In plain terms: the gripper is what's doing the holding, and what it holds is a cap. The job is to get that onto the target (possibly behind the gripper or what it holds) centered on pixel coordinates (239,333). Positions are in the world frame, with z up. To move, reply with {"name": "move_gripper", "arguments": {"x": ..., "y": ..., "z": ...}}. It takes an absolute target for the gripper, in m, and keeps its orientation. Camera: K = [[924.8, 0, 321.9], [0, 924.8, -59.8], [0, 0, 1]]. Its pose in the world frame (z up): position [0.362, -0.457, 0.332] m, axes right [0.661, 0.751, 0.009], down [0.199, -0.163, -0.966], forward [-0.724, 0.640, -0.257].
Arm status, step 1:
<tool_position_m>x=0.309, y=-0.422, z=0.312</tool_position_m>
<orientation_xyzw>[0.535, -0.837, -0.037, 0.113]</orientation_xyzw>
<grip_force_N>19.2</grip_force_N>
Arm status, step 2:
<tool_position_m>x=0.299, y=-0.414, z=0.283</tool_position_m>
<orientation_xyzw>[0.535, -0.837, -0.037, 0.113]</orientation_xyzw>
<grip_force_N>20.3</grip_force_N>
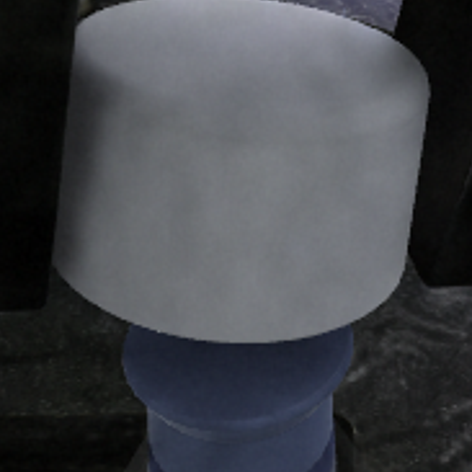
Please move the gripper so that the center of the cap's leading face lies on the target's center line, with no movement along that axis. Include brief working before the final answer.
Now at x=0.299, y=-0.414, z=0.283
Move by x=0.002, y=-0.001, z=0.000
x: 0.299 + 0.002 = 0.301
y: -0.414 - 0.001 = -0.415
z: 0.283 + 0.000 = 0.283
Answer: {"name": "move_gripper", "arguments": {"x": 0.301, "y": -0.415, "z": 0.283}}
